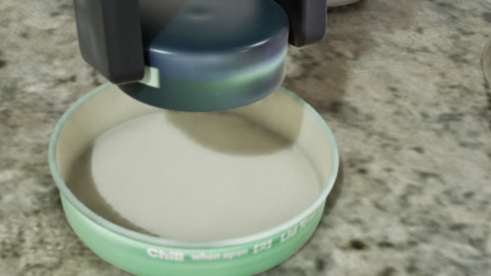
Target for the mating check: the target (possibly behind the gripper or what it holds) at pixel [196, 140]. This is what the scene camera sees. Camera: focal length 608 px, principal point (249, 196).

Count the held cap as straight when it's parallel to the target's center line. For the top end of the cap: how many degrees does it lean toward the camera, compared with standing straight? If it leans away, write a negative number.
-4°
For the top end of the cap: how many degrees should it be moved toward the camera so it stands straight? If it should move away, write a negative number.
+4°
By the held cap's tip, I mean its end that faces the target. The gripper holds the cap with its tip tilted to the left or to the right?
The tip is tilted to the right.
